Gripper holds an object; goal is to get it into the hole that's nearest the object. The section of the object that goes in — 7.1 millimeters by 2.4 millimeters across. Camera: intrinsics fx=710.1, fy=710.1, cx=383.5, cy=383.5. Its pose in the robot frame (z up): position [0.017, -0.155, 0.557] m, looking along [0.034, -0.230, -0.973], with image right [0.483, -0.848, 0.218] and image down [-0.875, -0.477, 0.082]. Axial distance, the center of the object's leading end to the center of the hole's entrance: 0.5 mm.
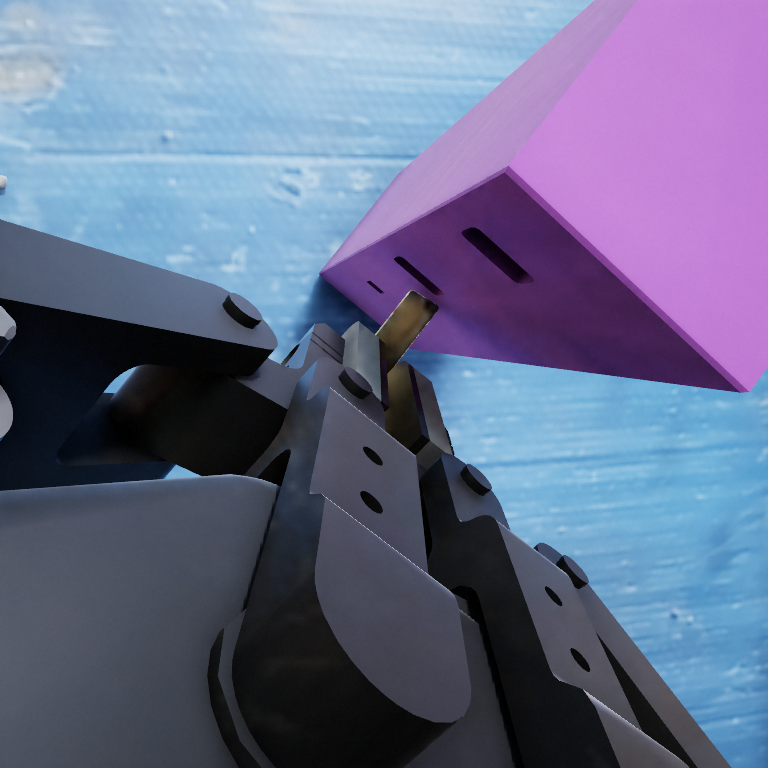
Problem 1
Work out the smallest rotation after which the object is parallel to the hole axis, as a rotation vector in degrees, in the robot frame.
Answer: [0, -1, 0]
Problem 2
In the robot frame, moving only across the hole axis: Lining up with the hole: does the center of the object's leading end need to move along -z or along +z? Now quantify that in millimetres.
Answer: 7.5 mm +z
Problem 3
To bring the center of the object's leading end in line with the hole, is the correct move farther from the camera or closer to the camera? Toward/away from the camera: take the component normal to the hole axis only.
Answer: closer
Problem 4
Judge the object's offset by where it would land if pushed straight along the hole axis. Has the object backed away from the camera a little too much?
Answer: Yes
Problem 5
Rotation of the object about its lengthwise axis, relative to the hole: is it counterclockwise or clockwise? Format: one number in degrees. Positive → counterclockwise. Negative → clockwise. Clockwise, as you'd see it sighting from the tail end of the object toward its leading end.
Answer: +5
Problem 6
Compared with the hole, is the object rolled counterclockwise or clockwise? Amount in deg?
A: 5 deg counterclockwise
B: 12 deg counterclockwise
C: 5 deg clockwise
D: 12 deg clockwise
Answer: A
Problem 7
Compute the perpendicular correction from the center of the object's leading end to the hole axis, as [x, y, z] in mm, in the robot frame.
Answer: [0.8, 5.1, 7.5]
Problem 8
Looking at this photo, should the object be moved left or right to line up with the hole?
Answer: It should be moved left.
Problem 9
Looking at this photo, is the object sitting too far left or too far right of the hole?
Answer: It's sitting too far right.
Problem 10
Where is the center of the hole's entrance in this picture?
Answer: [418, 276]
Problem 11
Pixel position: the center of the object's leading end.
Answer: [426, 296]
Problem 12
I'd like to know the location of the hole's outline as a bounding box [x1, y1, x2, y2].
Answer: [392, 255, 445, 295]
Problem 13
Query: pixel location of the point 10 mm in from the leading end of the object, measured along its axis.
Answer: [397, 334]
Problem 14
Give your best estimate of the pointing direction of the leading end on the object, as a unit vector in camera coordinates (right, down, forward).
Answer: [0.61, -0.79, 0.08]
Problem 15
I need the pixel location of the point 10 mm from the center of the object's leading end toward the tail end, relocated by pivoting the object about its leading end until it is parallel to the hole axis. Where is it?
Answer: [396, 334]
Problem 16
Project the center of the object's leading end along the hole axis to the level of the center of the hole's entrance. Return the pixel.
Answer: [428, 295]
